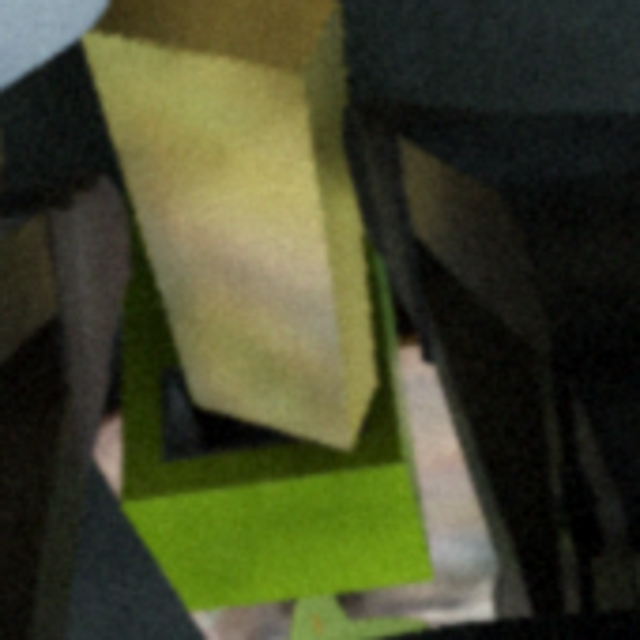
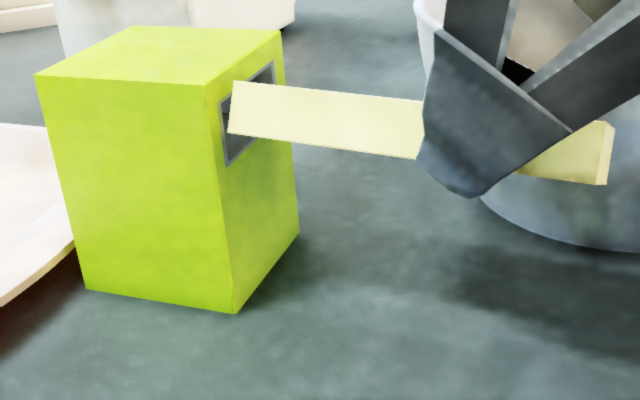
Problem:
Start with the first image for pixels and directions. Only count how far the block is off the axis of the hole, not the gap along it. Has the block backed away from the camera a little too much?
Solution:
No

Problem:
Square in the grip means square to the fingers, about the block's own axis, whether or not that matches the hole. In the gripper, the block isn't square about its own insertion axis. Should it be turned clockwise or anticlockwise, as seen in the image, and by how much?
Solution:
anticlockwise, 28°

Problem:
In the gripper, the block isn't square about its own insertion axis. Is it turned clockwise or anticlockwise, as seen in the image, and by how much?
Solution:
clockwise, 28°

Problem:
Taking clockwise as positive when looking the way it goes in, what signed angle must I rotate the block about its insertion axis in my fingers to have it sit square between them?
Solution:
-28°

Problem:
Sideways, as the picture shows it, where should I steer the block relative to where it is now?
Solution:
Further left

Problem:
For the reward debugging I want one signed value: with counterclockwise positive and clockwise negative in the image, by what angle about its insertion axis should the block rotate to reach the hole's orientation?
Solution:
25°

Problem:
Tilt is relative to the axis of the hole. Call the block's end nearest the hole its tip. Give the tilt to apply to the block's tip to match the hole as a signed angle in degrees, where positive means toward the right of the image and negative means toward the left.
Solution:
+5°

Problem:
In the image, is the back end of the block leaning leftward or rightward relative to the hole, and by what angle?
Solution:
Rightward, 5°

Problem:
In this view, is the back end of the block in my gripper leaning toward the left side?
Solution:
No
